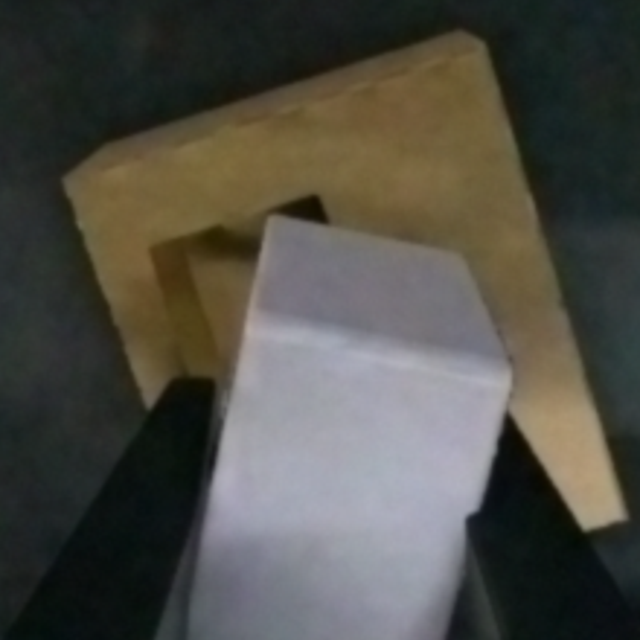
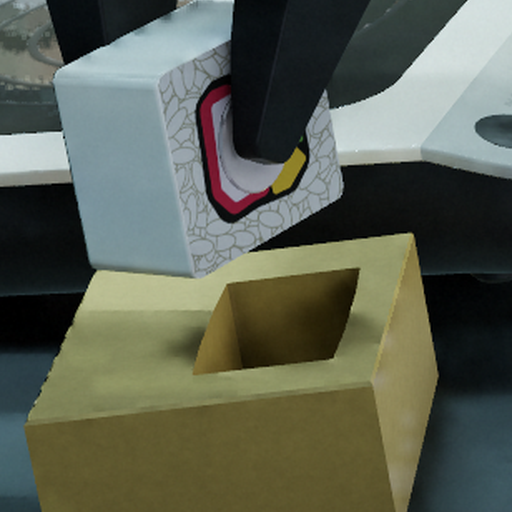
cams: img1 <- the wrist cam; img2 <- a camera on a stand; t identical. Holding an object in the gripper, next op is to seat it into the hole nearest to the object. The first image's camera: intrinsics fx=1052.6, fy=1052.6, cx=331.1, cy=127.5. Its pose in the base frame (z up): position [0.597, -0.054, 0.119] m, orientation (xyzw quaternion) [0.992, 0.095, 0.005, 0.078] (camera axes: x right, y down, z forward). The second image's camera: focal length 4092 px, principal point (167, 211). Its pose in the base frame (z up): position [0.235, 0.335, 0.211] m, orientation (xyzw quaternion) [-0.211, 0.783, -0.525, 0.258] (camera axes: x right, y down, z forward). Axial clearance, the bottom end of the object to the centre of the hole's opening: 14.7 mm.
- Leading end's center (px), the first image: (328, 394)
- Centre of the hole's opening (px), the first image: (282, 365)
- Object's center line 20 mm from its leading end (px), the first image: (329, 492)
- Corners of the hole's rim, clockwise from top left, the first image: (143, 248), (321, 191), (417, 478), (245, 529)
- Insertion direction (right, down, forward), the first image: [0.00, -0.16, 0.99]
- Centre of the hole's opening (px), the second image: (278, 320)
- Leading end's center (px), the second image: (219, 234)
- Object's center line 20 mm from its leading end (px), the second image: (194, 105)
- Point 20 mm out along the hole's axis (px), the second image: (254, 193)
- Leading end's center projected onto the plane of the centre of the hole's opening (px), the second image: (237, 326)
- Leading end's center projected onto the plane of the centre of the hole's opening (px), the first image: (329, 343)

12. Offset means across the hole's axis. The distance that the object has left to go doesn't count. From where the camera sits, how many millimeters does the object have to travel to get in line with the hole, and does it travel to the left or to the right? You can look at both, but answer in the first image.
5.3 mm, to the left

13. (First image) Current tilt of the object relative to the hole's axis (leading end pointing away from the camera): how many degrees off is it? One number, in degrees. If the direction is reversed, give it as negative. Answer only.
-1

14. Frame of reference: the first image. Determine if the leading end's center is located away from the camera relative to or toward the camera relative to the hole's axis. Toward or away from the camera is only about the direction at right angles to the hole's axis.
Toward

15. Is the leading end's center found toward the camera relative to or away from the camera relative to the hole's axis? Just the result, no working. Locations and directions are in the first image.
Toward

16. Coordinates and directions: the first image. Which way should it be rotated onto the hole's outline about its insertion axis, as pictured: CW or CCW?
CCW

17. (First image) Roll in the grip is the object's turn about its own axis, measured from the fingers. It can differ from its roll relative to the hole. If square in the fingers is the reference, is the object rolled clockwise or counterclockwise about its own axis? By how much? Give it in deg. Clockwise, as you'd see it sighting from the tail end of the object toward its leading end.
12° clockwise

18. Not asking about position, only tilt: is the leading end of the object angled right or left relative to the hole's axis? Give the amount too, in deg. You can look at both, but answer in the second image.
0°
